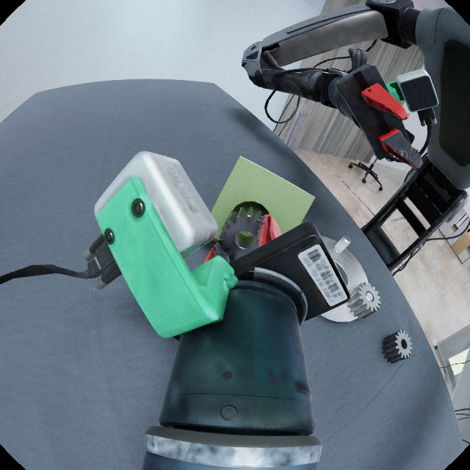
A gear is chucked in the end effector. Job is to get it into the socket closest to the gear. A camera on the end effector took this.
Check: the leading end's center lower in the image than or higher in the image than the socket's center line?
Lower
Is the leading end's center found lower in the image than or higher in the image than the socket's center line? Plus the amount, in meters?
0.003 m lower
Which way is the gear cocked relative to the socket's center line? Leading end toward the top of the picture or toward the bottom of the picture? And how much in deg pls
11° up
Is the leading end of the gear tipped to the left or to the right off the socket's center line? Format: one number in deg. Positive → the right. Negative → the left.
2
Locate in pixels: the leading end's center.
[247, 228]
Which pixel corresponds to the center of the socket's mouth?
[249, 222]
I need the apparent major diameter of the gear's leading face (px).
46
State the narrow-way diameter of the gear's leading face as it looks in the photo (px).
42
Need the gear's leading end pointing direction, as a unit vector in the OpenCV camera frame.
[0.15, -0.39, 0.91]
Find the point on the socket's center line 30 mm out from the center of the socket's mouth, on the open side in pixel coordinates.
[248, 228]
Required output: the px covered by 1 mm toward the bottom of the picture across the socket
1.0
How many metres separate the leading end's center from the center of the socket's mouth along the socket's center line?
Hard to tell from nearly end-on: roughly 0.000 to 0.021 m. A look from the side would settle it.
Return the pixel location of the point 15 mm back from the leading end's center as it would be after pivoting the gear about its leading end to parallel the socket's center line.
[246, 231]
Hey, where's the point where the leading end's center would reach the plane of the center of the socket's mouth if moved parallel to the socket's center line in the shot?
[248, 225]
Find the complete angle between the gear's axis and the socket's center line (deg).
11
